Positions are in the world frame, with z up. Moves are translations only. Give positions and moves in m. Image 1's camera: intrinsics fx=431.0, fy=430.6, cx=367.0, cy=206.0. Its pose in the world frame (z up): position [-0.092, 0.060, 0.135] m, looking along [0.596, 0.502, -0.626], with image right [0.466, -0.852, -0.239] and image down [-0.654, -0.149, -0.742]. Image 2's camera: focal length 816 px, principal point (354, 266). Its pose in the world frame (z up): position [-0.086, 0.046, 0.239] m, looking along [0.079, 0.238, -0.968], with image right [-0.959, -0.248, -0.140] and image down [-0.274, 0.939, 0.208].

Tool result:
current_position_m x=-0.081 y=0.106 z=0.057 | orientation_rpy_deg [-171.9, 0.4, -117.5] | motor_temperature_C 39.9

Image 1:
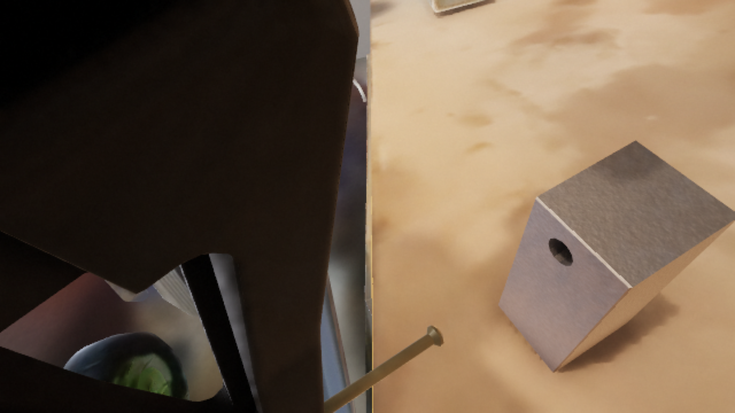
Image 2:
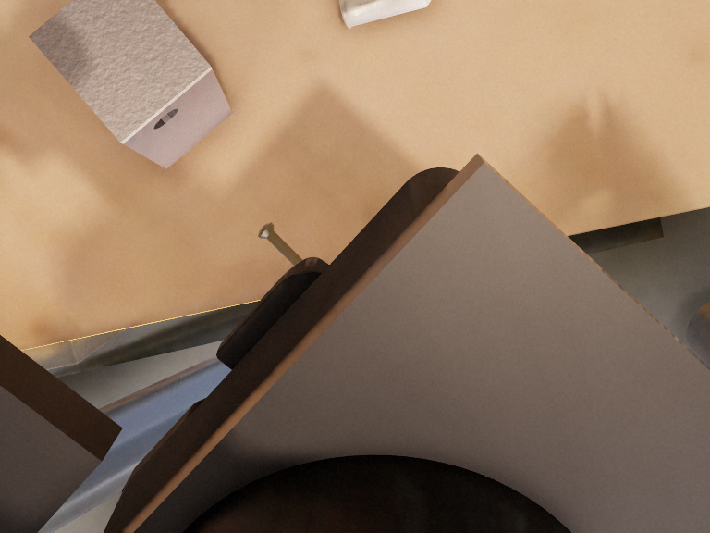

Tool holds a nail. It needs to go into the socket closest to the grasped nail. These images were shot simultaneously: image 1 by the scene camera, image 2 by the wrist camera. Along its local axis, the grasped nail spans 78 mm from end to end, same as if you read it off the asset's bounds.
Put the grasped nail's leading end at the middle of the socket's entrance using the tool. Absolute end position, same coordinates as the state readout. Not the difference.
x=-0.053 y=0.087 z=0.059

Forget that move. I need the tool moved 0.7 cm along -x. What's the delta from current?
x=-0.007 y=0.000 z=0.000
